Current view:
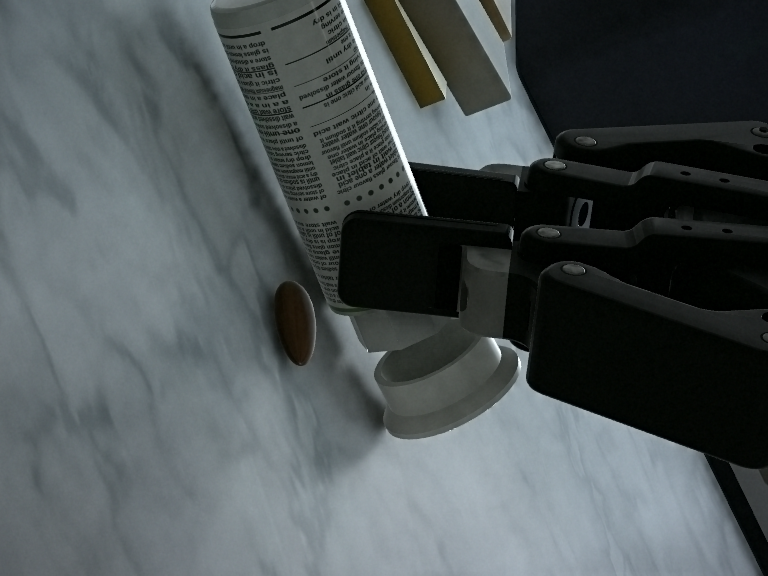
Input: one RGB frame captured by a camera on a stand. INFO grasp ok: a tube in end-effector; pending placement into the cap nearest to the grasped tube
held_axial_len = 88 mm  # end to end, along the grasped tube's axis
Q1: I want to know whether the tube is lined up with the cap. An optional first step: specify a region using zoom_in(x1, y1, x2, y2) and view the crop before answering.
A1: zoom_in(100, 0, 530, 430)
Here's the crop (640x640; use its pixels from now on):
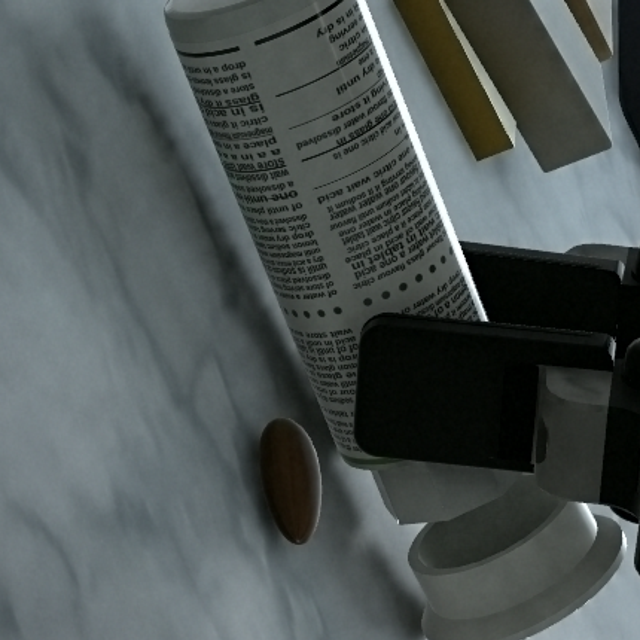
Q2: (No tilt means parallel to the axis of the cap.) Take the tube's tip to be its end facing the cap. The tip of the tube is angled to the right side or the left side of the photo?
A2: It is angled to the left side.
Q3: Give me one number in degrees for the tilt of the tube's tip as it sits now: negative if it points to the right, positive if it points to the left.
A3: +6°
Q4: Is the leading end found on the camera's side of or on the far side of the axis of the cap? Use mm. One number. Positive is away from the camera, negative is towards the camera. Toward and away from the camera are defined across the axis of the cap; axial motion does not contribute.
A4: 1.0
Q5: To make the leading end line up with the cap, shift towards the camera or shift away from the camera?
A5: Towards
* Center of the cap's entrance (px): [489, 521]
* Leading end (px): [457, 487]
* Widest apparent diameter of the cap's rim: 161 px
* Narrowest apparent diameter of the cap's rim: 63 px
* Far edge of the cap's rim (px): [474, 493]
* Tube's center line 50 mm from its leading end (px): [344, 202]
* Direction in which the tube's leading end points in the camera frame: [0.34, 0.86, 0.37]
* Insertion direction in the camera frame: [0.44, 0.82, 0.37]
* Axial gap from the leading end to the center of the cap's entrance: 7.2 mm
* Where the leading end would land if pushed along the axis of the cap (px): [477, 524]
